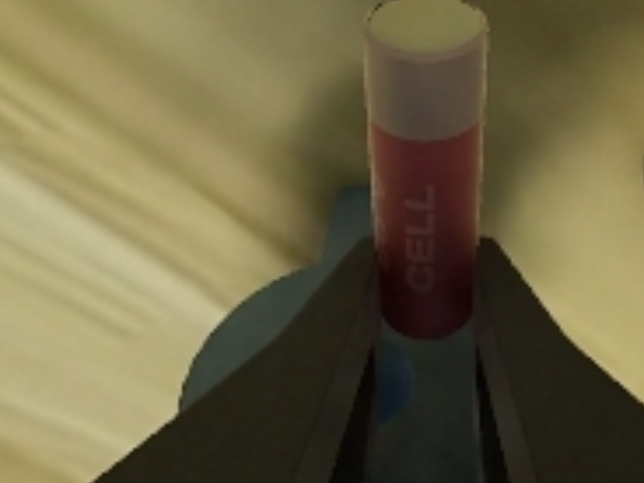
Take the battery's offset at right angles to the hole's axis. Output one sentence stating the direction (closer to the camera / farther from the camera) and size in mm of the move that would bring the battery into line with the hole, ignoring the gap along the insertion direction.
Move it 1.5 mm closer to the camera.
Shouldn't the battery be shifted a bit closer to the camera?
Yes
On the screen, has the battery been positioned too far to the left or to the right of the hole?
It has been positioned too far to the right.
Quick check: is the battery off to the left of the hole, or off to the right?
It's off to the right.
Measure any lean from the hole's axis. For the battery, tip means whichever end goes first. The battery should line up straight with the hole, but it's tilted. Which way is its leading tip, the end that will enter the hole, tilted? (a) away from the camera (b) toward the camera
a
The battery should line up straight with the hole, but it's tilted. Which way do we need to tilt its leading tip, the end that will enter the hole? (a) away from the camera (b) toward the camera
b
